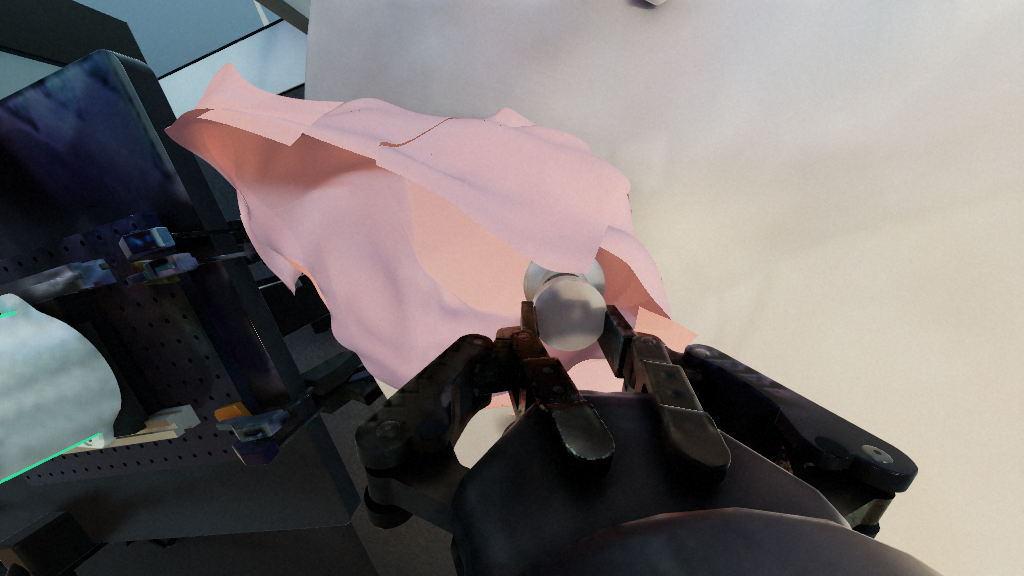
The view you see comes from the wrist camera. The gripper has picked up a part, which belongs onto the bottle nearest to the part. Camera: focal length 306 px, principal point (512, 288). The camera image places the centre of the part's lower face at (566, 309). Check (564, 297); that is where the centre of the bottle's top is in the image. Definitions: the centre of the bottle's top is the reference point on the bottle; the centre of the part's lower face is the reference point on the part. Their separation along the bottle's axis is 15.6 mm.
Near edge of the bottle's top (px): (561, 272)
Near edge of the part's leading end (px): (562, 275)
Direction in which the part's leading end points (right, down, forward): [0.05, -0.22, 0.97]
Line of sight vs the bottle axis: 17°
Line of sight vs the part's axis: 18°
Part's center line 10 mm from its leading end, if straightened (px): (567, 316)
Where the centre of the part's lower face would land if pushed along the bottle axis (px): (565, 301)
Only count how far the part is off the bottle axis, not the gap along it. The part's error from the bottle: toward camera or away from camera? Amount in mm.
Away from camera, 3 mm.
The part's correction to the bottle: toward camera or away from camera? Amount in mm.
Toward camera, 3 mm.
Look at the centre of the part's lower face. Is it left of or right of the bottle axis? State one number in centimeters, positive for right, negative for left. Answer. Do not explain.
0.0
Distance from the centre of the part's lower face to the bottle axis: 0.3 cm
